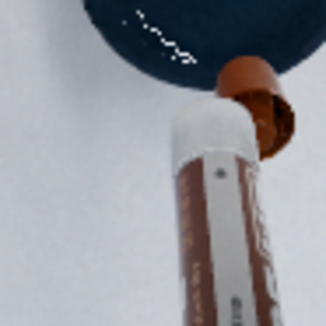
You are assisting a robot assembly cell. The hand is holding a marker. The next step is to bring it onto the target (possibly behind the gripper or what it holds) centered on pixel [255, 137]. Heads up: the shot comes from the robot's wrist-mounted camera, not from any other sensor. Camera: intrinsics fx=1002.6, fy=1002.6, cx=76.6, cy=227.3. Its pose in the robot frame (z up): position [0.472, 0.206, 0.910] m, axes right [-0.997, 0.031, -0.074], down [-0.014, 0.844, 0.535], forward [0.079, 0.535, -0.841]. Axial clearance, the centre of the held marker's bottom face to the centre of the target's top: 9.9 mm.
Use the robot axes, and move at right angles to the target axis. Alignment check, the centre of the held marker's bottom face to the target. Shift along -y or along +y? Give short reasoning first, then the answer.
Move right ≈ 9.2 mm, along [-0.99, -0.16, 0.00]
Move farther from the camera ≈ 8.3 mm, along [-0.16, 0.99, 0.00]
y: 9.2 × -0.16 + 8.3 × 0.99 = 6.7 mm
=> +y

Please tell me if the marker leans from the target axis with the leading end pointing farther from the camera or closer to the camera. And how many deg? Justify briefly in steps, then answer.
Leading end at (210,130)
50 mm back along its center line: (230,313)
If it were straight, that would be at (222,265)
The difference has a component of 53.9 px farther from the camera
At about 4.73 px/mm, that's 53.9 / 4.73 = 11.4 mm
Its back end leans asin(11.4 / 50) = 13° that way, so its leading end points closer to the camera
=> 13 degrees closer

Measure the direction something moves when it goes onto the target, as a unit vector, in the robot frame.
[0.00, 0.00, -1.00]

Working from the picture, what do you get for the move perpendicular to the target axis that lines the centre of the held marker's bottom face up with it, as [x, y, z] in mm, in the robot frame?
[-10.5, 6.7, 0.0]

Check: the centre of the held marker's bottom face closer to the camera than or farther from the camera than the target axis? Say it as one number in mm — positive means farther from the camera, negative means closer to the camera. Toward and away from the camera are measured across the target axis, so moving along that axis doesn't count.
-8.3

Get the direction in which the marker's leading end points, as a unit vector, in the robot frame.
[0.04, -0.22, -0.97]

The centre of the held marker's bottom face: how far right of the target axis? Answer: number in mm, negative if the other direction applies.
-9.2

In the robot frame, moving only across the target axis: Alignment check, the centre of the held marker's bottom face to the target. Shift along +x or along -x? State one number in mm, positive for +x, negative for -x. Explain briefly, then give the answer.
Move right ≈ 9.2 mm, along [-0.99, -0.16, 0.00]
Move farther from the camera ≈ 8.3 mm, along [-0.16, 0.99, 0.00]
x: 9.2 × -0.99 + 8.3 × -0.16 = -10.4 mm
=> -10.4
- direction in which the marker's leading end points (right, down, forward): [0.02, -0.71, 0.70]
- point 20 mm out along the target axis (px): (262,182)
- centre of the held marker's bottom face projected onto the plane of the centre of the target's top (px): (209,109)
